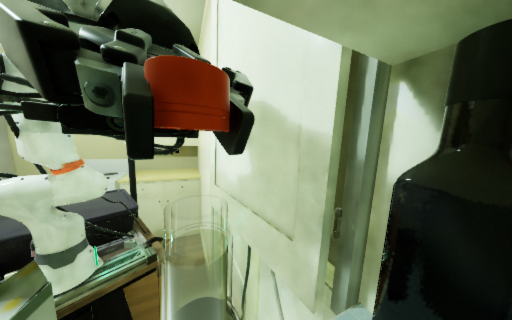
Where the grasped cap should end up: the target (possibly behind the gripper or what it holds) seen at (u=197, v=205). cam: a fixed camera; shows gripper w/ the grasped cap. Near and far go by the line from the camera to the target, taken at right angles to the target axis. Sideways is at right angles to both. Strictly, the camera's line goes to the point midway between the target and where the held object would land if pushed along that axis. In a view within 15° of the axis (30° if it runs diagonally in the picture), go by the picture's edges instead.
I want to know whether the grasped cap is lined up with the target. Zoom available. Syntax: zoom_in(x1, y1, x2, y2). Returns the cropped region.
zoom_in(80, 20, 290, 230)
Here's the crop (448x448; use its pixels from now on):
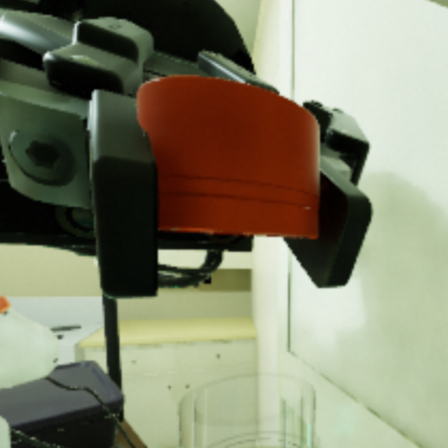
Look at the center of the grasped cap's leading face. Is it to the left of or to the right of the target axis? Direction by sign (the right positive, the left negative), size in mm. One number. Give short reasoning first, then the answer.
Lower end at [238, 234], target at [251, 394]
Gap along the axis ≈ 32.7 mm
Pushed straight on, it lands at [240, 389]
Its miss has a component of 11.2 px to the left
Scale that way ≈ 5.12 px/mm
Offset = 11.2 / 5.12 = 2.2 mm
=> -2.2
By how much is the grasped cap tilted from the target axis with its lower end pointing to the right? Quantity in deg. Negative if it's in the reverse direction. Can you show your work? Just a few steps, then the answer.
Lower end at [238, 234]
20 mm back along its center line: [237, 128]
If it were straight, that would be at [237, 129]
The difference has a component of 0.4 px to the left
At about 5.69 px/mm, that's 0.4 / 5.69 = 0.1 mm
Its back end leans asin(0.1 / 20) = 0° that way
=> 0
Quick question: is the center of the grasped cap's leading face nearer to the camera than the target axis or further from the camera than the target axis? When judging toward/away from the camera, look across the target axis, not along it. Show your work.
Lower end at [238, 234], target at [251, 394]
Gap along the axis ≈ 32.7 mm
Pushed straight on, it lands at [240, 389]
Its miss has a component of 6.8 px further from the camera
Scale that way ≈ 1.89 px/mm
Offset = 6.8 / 1.89 = 3.6 mm
=> Further
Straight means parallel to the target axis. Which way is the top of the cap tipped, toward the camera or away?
toward
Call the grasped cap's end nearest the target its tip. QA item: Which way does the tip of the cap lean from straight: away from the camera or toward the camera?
The tip leans 2° away from the camera.
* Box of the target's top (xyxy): [178, 372, 315, 427]
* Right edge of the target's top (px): [314, 388]
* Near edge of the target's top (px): [253, 425]
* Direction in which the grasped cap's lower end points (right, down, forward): [-0.05, 0.99, 0.16]
